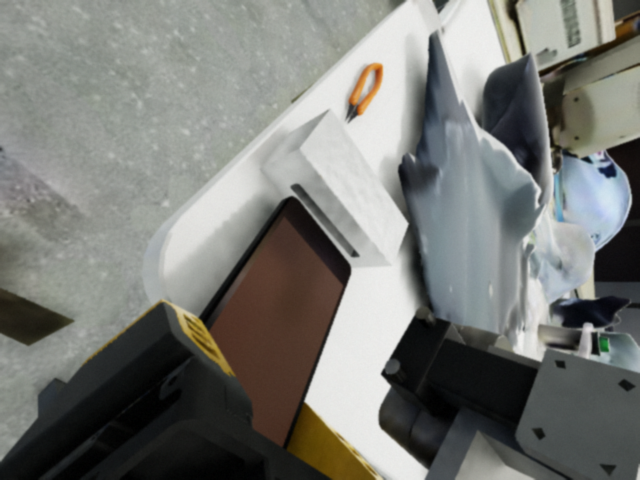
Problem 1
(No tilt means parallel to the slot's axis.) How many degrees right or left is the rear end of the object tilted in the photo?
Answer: 2° right.

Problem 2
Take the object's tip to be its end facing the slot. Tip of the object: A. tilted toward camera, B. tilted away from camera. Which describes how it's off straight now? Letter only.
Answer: B

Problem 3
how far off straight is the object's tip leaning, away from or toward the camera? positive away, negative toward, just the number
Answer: +9°
